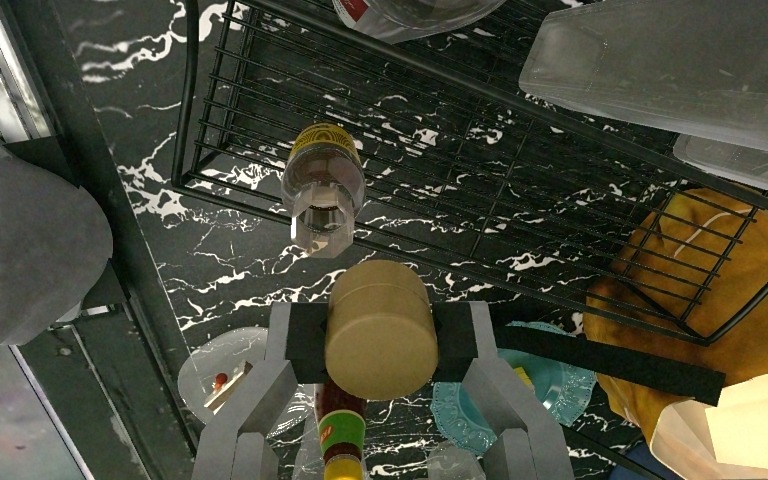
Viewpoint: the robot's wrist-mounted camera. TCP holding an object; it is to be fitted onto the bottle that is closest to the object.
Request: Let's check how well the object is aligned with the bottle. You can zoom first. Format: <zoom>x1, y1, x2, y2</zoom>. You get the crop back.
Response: <zoom>220, 130, 520, 430</zoom>
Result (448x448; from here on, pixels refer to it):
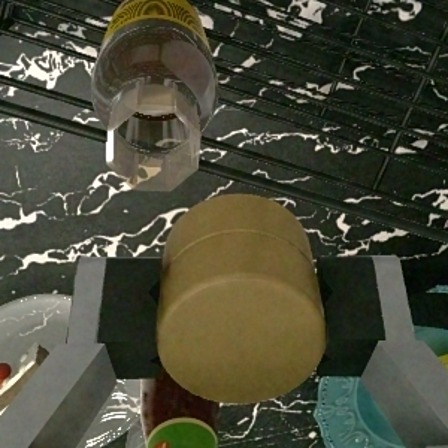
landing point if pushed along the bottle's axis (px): (221, 183)
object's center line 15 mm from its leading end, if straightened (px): (245, 295)

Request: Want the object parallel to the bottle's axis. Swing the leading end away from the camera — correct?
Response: yes

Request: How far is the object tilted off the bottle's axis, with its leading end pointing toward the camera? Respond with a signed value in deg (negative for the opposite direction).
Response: 5
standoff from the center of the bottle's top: 36.5 mm
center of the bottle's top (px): (153, 149)

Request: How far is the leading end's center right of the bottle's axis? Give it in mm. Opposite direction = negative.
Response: 15.9

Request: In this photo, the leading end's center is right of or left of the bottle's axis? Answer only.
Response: right

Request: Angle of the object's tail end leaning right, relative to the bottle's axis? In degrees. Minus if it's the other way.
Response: -4

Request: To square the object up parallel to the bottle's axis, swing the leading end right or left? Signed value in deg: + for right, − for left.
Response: -4
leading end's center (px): (237, 254)
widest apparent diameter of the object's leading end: 146 px
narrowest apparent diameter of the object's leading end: 120 px

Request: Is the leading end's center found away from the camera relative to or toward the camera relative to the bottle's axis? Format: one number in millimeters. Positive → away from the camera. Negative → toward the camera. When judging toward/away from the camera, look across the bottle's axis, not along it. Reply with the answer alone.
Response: 11.0
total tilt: 7°
